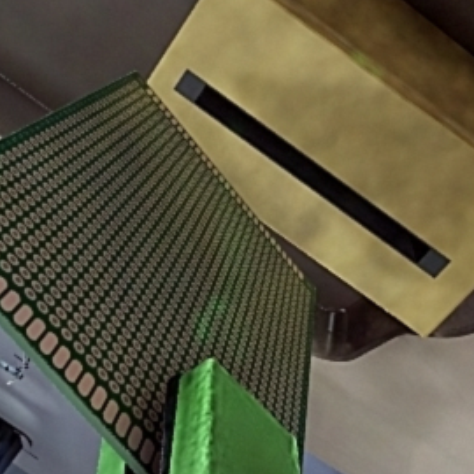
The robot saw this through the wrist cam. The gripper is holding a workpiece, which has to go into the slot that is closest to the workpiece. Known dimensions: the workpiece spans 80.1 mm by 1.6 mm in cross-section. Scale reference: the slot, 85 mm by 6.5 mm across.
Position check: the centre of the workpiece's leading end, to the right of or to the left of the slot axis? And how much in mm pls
23.4 mm left
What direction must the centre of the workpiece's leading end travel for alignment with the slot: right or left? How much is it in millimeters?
23.4 mm right
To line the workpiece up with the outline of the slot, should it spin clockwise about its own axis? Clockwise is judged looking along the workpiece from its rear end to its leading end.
No
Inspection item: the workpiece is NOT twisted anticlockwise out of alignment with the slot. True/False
True
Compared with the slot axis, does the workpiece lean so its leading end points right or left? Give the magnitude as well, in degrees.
0.3 degrees right
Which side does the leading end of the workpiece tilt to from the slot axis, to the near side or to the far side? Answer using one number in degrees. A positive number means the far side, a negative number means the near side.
0.7
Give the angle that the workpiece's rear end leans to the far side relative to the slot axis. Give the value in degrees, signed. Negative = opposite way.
-0.7
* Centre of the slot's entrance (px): x=313, y=175
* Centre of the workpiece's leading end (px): x=226, y=184
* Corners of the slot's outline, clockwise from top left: x=205, y=84, x=431, y=248, x=417, y=263, x=193, y=102
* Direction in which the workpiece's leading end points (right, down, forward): [0.19, -0.35, 0.92]
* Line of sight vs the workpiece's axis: 17.6 degrees
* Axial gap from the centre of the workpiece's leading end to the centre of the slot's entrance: 22.8 mm
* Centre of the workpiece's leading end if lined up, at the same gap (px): x=310, y=198
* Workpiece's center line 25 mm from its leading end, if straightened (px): x=212, y=212
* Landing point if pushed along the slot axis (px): x=237, y=163
